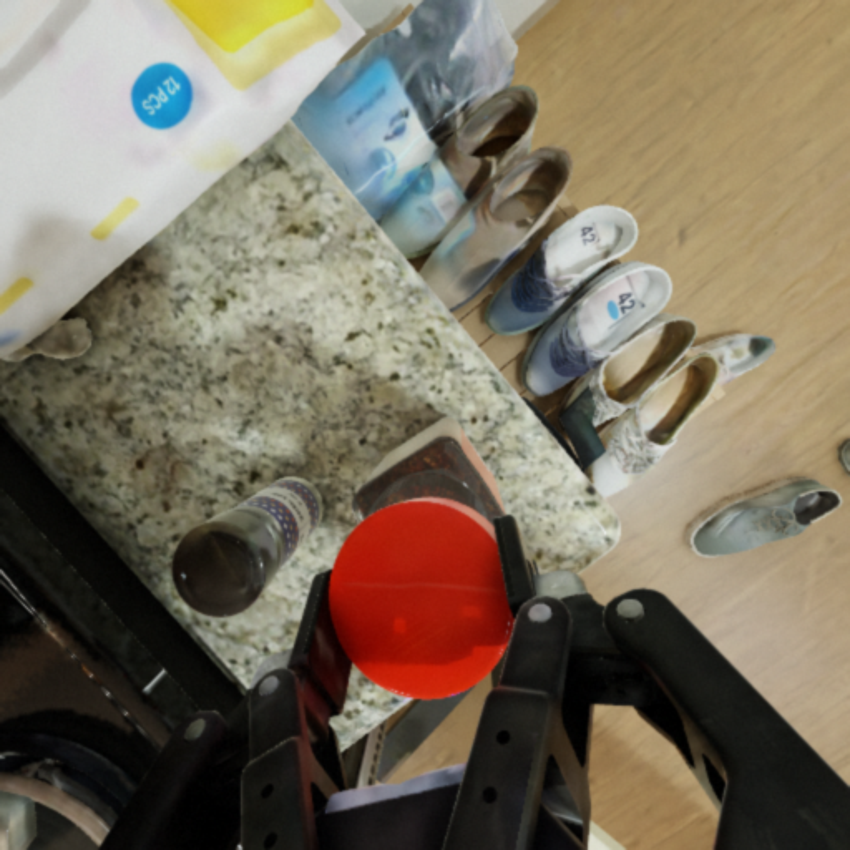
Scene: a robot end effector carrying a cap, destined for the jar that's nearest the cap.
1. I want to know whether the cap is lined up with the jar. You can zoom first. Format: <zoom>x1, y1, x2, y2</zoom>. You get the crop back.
<zoom>270, 420, 600, 750</zoom>
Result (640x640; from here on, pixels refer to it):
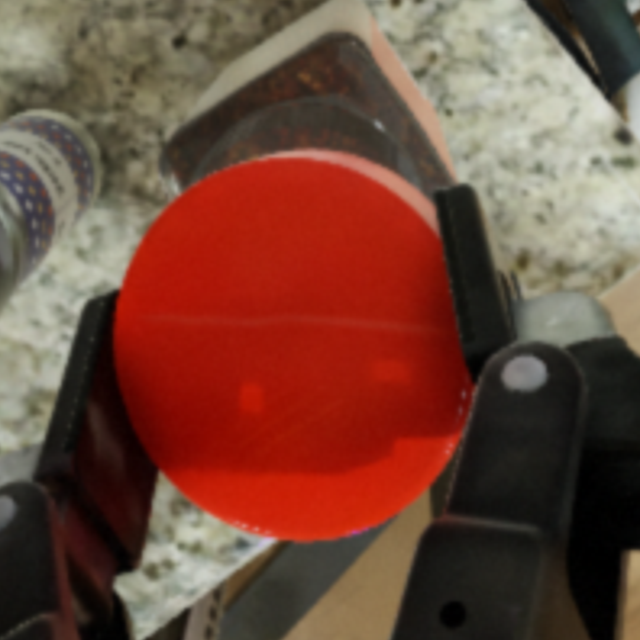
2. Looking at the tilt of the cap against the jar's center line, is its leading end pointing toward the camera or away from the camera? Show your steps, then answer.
Leading end at [313, 316]
20 mm back along its center line: [287, 342]
If it were straight, that would be at [306, 373]
The difference has a component of 25.3 px toward the camera
At about 6.36 px/mm, that's 25.3 / 6.36 = 4.0 mm
Its tail end leans asin(4.0 / 20) = 12° that way, so its leading end points away from the camera
So: Away
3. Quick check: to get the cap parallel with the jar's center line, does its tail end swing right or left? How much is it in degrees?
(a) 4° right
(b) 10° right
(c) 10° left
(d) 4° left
b
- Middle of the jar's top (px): [302, 251]
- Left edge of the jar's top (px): [174, 231]
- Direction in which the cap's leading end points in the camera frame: [0.21, 0.11, 0.97]
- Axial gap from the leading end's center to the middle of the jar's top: 26.7 mm
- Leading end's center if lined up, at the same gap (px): [292, 309]
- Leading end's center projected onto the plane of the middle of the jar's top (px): [320, 257]
